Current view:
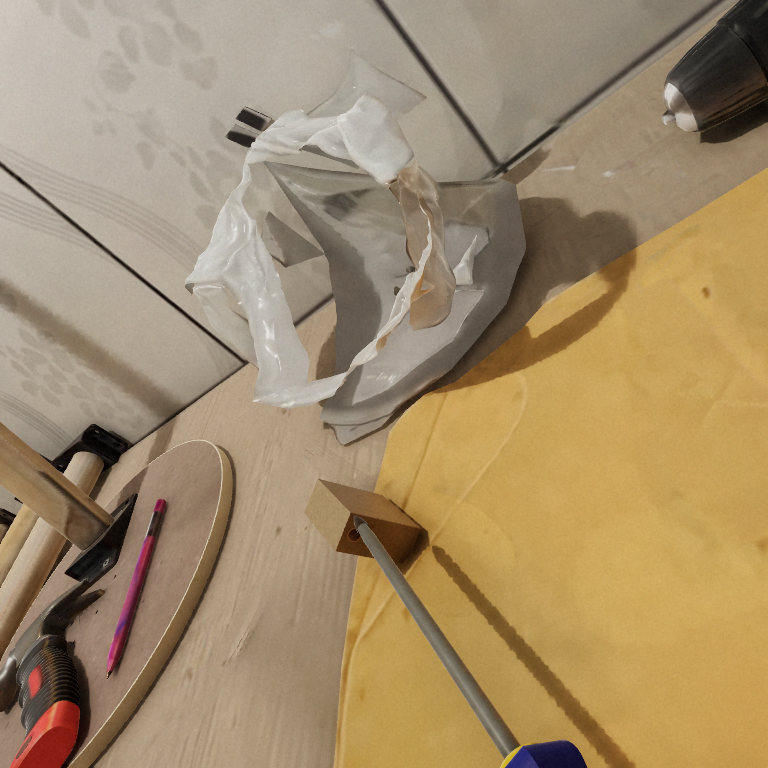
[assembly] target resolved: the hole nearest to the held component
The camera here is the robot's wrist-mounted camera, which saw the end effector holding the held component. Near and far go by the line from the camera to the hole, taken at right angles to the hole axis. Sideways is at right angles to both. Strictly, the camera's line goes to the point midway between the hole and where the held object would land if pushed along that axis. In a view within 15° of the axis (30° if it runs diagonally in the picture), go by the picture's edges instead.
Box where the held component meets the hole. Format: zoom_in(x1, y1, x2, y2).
zoom_in(320, 470, 420, 570)
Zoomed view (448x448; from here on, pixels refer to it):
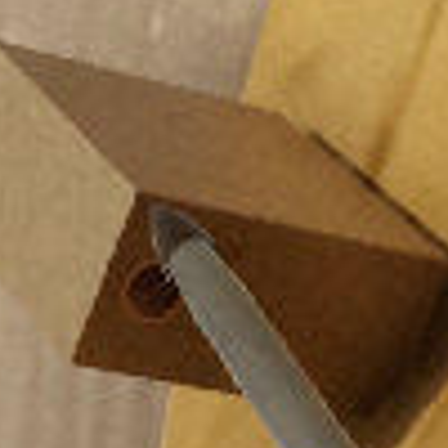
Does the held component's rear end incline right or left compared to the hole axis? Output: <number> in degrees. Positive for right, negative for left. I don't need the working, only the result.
-6
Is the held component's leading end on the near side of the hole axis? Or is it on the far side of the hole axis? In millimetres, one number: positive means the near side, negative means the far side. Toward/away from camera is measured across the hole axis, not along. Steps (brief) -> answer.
Leading end at [157, 209], hole at [155, 290]
Gap along the axis ≈ 2.2 mm
Pushed straight in, it lands at [148, 200]
Its miss has a component of 69.3 px to the near side
Scale that way ≈ 8.92 px/mm
Offset = 69.3 / 8.92 = 7.8 mm
=> 7.8
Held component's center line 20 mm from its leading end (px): [233, 323]
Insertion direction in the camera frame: [-0.44, -0.21, 0.87]
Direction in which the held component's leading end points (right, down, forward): [-0.36, -0.28, 0.89]
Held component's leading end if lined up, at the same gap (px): [164, 301]
